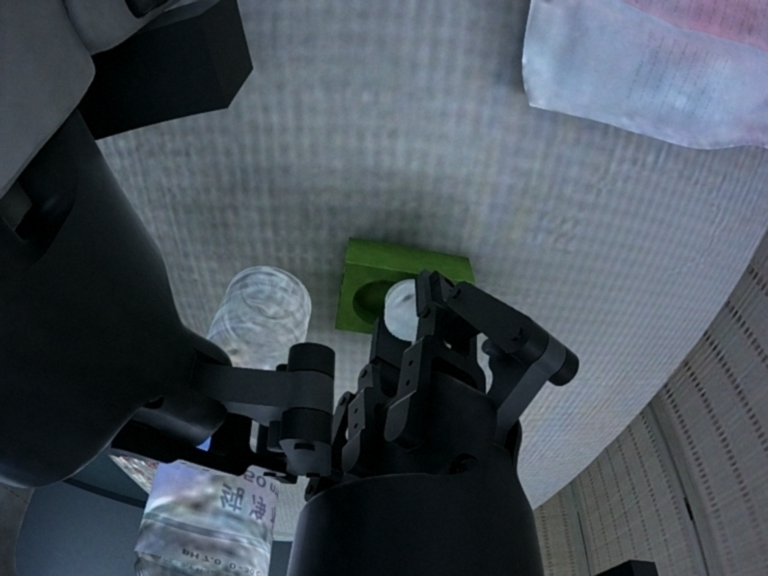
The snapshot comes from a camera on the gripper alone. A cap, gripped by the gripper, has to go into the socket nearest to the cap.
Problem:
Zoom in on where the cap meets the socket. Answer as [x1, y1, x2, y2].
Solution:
[320, 200, 520, 400]
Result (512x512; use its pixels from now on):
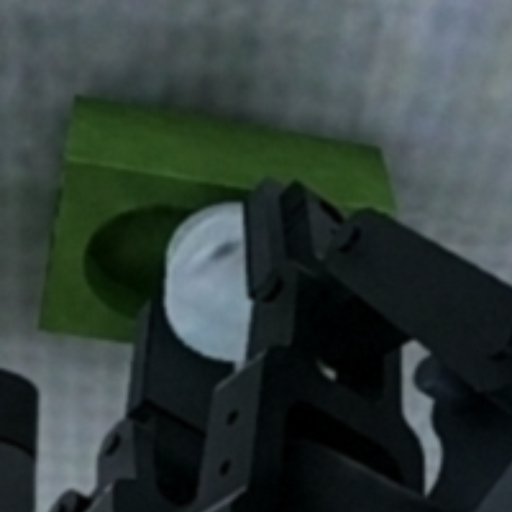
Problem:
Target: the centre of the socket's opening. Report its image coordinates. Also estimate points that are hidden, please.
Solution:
(163, 268)
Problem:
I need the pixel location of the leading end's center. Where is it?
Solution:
(237, 263)
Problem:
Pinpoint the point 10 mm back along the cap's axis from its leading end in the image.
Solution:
(238, 289)
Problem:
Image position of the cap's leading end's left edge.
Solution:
(166, 263)
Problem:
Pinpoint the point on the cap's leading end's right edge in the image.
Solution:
(307, 262)
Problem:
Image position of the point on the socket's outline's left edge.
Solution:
(82, 269)
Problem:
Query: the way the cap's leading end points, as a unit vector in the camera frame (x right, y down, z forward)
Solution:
[0.04, -0.52, 0.85]
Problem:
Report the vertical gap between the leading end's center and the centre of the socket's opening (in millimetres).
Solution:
3.2
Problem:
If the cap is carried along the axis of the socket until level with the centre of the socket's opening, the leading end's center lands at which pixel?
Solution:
(236, 253)
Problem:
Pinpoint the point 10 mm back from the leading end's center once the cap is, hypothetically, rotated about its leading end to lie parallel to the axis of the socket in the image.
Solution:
(239, 295)
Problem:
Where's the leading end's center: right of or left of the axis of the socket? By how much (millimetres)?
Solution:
16.2 mm right
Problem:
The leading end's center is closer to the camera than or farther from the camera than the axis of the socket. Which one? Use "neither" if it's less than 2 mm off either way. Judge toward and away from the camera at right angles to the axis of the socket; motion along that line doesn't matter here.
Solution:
closer
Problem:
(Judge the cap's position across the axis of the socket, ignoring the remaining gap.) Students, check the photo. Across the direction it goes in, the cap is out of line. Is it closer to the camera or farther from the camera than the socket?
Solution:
Closer
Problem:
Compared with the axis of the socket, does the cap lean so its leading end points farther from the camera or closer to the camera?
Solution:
farther
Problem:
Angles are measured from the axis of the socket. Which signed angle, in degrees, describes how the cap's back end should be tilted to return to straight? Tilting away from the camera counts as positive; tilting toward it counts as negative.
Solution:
+9°
